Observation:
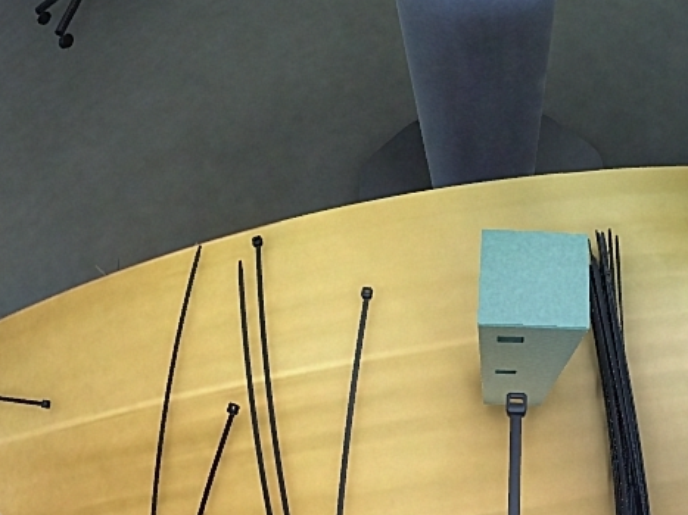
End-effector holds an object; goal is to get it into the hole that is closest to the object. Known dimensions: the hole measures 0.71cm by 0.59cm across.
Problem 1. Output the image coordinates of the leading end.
[516, 395]

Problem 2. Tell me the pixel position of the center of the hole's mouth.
[510, 339]

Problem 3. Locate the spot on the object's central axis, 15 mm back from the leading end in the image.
[515, 452]

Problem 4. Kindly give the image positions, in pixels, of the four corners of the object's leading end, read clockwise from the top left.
[506, 391], [527, 392], [526, 398], [506, 397]

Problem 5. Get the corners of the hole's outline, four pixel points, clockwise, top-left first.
[497, 336], [524, 337], [523, 343], [496, 342]

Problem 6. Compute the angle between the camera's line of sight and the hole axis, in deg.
74

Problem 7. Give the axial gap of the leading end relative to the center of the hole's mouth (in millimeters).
15.3

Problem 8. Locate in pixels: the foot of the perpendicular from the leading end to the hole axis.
[508, 397]

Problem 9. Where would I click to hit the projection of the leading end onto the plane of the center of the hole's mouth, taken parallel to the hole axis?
[517, 336]

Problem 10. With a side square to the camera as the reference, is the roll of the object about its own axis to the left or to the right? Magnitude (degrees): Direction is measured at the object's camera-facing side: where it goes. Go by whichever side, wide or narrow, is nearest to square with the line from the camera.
Unclear from this view: probably between 17° left and 17° right. A closer look or another angle would help.

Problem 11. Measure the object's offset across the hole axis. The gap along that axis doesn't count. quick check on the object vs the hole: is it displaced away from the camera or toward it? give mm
toward the camera, 3.6 mm

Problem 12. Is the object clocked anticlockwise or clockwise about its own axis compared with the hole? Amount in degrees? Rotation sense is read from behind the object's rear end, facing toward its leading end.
Unclear from this view: somewhere between 19° clockwise and 15° anticlockwise. A closer look or another angle would help.

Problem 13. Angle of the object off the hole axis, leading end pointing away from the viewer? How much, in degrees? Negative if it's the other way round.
12
